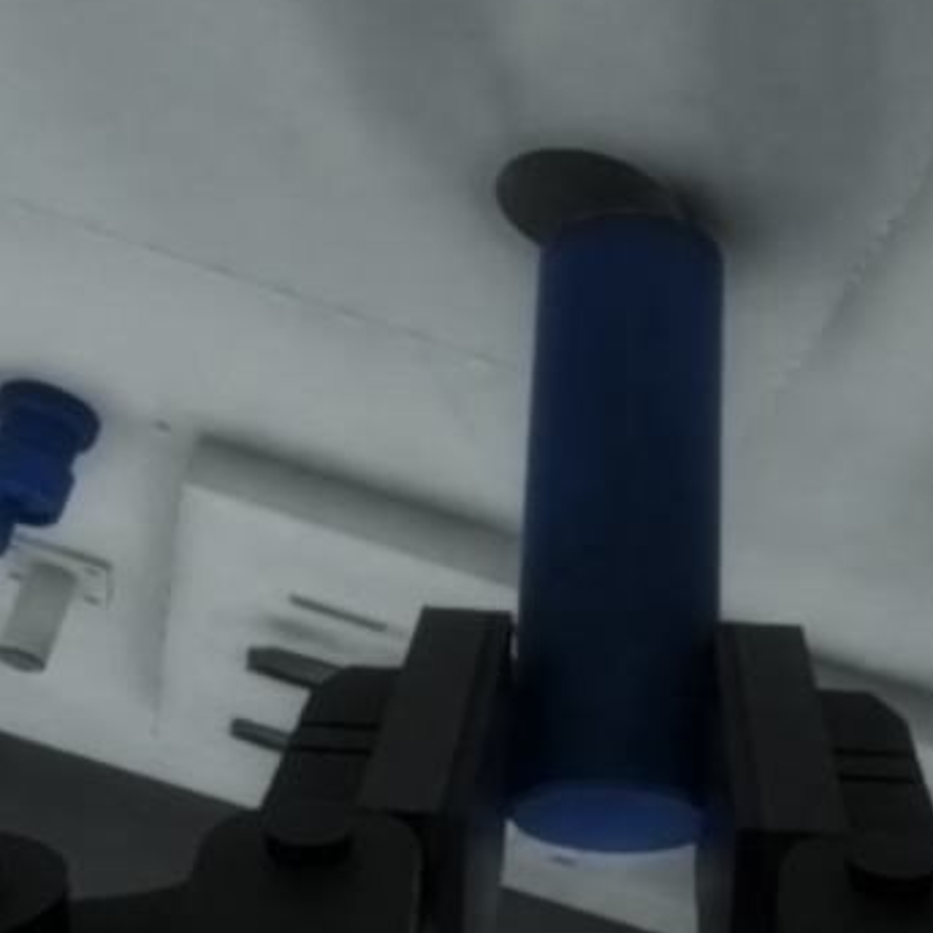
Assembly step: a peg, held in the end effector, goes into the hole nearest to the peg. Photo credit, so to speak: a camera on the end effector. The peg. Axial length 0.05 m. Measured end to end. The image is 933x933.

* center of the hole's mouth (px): (589, 211)
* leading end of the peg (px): (631, 260)
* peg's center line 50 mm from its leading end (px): (607, 818)
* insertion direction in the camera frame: [0.24, -0.86, 0.45]
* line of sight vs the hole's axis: 56°
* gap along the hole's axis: 4.1 mm
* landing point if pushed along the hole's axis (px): (642, 221)
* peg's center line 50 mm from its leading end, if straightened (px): (480, 801)

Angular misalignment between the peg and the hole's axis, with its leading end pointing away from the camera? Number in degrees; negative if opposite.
2

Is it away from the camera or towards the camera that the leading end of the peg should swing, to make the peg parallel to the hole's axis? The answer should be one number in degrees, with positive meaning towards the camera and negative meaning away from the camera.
2

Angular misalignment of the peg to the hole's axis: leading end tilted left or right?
left

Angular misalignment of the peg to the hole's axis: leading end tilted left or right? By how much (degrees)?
left, 11°

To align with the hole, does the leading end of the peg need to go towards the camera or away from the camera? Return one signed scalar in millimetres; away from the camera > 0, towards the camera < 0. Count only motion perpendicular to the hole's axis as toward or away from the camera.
0.8
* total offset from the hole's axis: 4.7 mm
